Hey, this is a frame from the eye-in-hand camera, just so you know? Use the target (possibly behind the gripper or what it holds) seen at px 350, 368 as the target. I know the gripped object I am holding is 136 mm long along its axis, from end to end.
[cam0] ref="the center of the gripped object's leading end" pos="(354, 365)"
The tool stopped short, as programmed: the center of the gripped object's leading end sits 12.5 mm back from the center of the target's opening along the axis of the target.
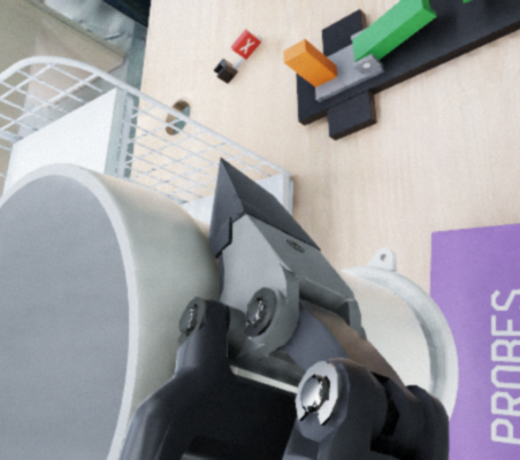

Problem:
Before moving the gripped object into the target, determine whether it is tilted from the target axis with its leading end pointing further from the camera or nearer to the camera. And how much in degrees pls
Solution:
0°
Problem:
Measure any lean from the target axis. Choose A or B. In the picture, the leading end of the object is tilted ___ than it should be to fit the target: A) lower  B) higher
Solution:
B
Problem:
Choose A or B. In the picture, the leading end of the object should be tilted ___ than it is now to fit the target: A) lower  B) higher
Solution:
A
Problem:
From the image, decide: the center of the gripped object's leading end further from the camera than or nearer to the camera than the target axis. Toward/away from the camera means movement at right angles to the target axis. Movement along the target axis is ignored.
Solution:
nearer
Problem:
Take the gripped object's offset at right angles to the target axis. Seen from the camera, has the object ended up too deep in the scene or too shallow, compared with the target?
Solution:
Too shallow
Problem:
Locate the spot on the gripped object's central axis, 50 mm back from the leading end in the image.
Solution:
(271, 363)
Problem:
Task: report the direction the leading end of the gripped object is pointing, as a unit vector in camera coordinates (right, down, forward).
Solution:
[0.62, 0.19, 0.76]
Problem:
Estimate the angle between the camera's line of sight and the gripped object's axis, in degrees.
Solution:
33°
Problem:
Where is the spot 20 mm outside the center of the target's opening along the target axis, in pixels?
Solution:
(323, 363)
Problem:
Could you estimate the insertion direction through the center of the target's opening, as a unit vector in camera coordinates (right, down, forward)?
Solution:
[0.61, 0.26, 0.75]
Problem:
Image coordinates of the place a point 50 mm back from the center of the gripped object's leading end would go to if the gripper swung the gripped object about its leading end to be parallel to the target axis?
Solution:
(273, 352)
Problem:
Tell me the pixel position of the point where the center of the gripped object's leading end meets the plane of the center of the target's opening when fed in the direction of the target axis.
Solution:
(370, 367)
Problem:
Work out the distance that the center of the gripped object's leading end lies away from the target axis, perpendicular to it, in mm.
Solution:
9.7 mm
